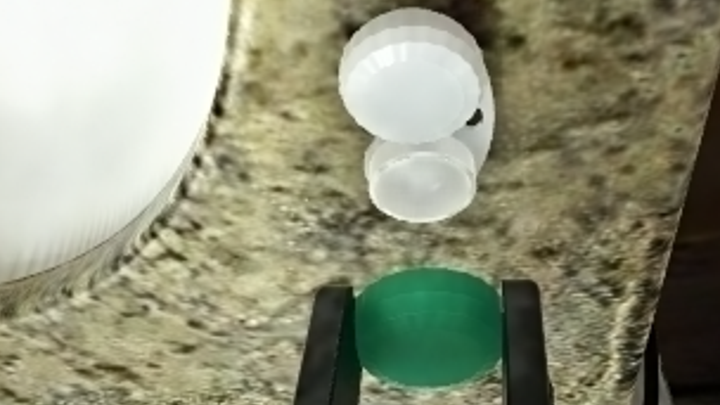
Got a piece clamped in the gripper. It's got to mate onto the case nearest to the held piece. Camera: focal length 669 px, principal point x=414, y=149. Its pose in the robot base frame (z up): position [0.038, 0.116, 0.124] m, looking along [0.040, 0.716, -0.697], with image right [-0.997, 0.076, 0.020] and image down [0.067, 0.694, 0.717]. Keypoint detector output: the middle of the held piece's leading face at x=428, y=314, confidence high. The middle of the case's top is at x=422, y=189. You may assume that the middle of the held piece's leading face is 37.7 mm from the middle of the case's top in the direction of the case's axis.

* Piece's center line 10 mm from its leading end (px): x=429, y=358
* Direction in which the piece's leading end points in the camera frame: [-0.01, -0.68, 0.74]

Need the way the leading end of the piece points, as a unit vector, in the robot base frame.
[-0.01, 0.06, -1.00]

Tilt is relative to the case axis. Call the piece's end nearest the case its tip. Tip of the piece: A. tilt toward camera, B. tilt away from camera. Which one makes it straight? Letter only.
A

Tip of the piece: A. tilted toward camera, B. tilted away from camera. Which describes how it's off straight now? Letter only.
B
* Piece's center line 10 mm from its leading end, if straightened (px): x=430, y=359
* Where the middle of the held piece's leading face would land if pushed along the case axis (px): x=423, y=177

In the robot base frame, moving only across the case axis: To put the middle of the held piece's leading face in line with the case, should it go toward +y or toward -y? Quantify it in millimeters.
+y, 4.6 mm

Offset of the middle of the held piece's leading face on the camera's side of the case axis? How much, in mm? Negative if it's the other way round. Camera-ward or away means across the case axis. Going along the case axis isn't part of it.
4.6
